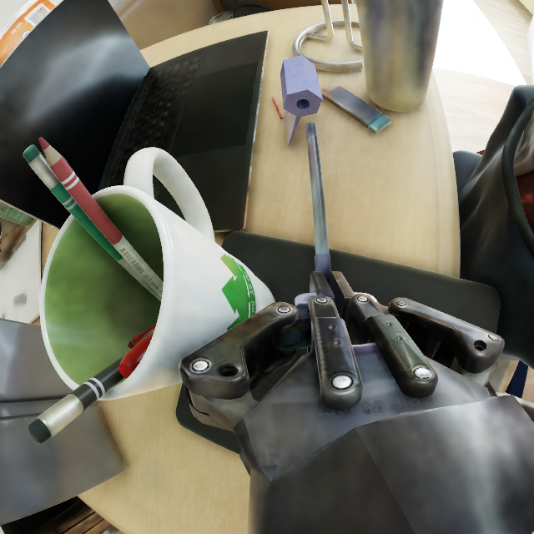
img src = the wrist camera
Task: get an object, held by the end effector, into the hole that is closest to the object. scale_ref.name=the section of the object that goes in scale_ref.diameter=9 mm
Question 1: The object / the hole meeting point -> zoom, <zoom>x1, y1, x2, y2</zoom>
<zoom>250, 60, 350, 160</zoom>
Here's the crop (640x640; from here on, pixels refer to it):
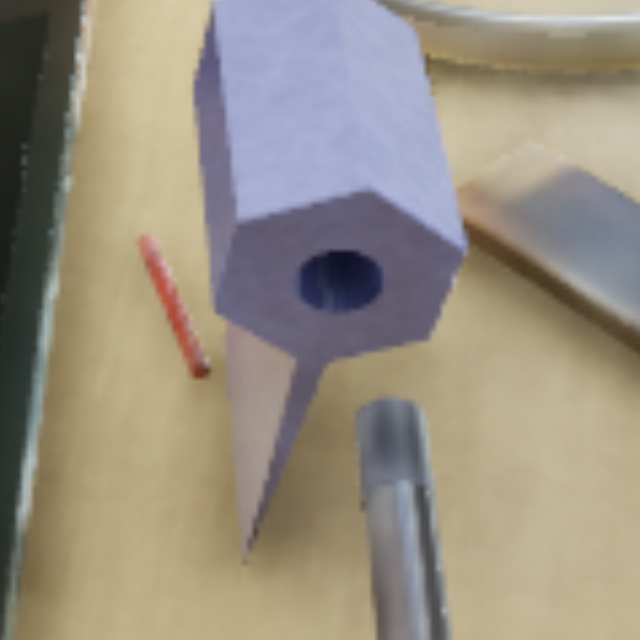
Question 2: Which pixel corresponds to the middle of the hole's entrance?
(339, 281)
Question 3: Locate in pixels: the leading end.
(388, 414)
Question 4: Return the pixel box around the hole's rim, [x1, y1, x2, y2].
[293, 249, 384, 312]
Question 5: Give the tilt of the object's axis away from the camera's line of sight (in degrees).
48 degrees
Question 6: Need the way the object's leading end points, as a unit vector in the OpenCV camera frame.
[-0.01, -0.98, 0.22]
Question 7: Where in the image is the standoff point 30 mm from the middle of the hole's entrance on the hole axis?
(362, 439)
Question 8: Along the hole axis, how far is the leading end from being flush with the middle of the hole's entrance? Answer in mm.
23 mm
